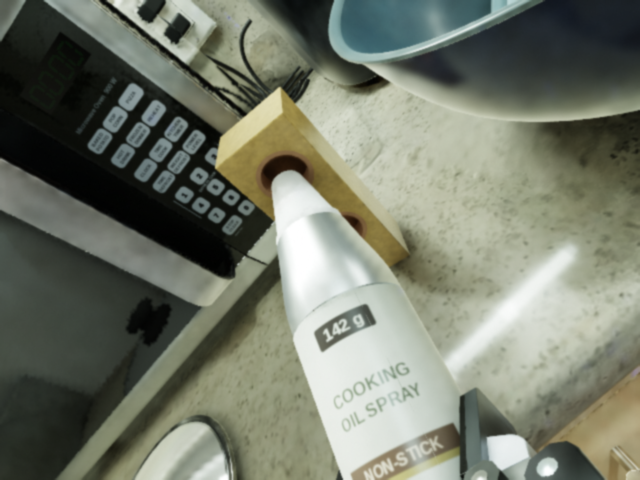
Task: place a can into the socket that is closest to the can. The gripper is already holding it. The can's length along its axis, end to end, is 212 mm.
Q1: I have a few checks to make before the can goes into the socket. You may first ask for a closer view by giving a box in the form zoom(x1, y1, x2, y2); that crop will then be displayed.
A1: zoom(190, 120, 380, 310)
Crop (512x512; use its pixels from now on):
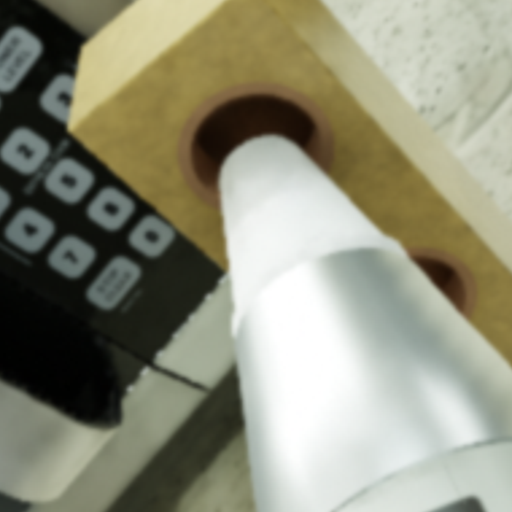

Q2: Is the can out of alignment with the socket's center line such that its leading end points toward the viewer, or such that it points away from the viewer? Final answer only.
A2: Toward

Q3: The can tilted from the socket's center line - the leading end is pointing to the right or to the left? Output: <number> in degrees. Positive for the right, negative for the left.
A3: -15

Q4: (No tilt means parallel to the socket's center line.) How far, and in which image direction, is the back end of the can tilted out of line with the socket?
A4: 15° to the right

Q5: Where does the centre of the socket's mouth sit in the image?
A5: (256, 152)

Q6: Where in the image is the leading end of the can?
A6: (257, 161)

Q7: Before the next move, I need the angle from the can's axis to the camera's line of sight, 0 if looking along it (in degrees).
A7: 47

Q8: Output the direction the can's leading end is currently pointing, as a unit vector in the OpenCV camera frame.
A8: [-0.35, -0.75, 0.56]

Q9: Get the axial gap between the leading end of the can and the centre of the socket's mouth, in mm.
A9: 3

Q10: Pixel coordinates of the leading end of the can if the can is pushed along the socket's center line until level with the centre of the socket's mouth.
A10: (257, 153)
